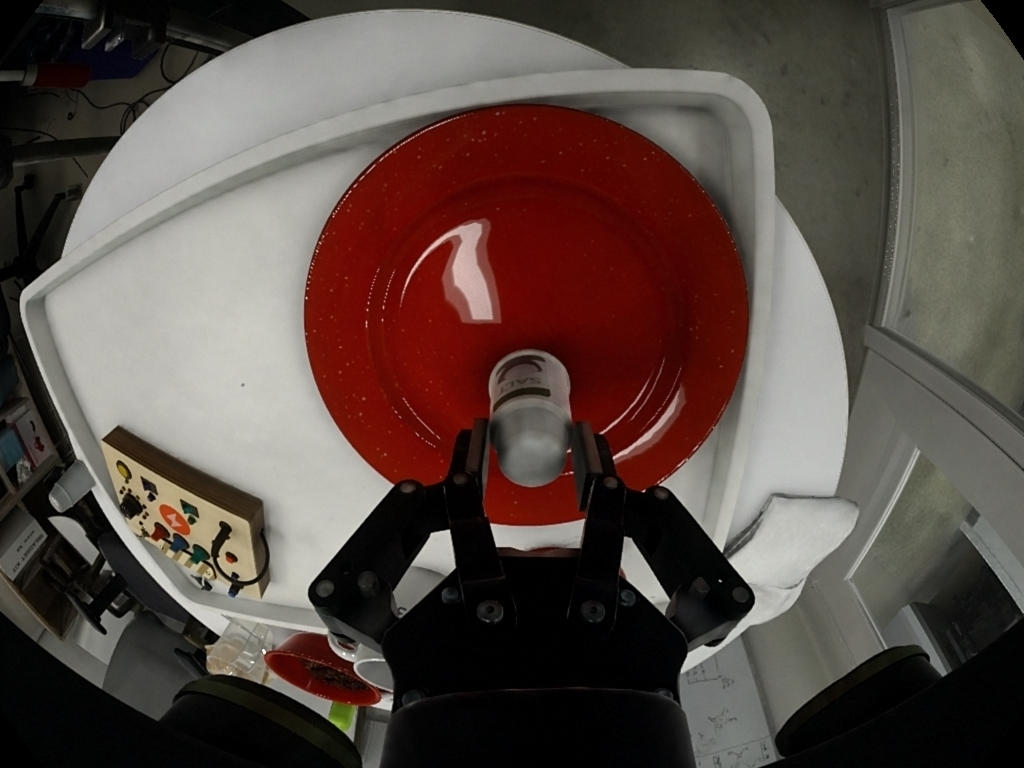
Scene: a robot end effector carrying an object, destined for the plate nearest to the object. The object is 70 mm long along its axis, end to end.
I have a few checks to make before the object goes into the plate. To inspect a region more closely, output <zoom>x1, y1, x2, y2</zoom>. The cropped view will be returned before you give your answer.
<zoom>110, 50, 710, 650</zoom>
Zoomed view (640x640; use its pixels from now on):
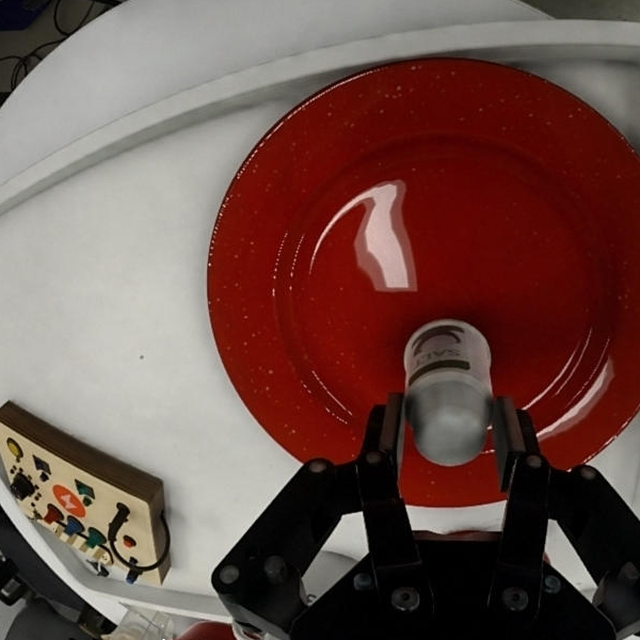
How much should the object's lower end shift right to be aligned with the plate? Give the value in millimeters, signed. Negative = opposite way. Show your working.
Leading end at [447, 358], plate at [442, 311]
Gap along the axis ≈ 6.7 mm
Pushed straight in, it lands at [447, 353]
Its miss has a component of 4.4 px right
Scale that way ≈ 1.91 px/mm
Offset = 4.4 / 1.91 = 2.3 mm
Answer: -2.3
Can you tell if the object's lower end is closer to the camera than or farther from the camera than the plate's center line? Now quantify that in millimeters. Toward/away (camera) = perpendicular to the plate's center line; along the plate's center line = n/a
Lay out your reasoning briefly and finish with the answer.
Leading end at [447, 358], plate at [442, 311]
Gap along the axis ≈ 6.7 mm
Pushed straight in, it lands at [447, 353]
Its miss has a component of 41.4 px farther from the camera
Scale that way ≈ 1.75 px/mm
Offset = 41.4 / 1.75 = 23.7 mm
Answer: 23.7 mm farther
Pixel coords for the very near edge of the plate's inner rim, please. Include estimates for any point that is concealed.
[437, 106]
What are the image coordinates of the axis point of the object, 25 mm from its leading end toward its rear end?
[448, 383]
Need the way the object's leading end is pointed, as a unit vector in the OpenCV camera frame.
[0.02, -0.46, 0.89]
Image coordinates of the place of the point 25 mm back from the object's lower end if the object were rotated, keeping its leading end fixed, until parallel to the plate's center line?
[447, 383]
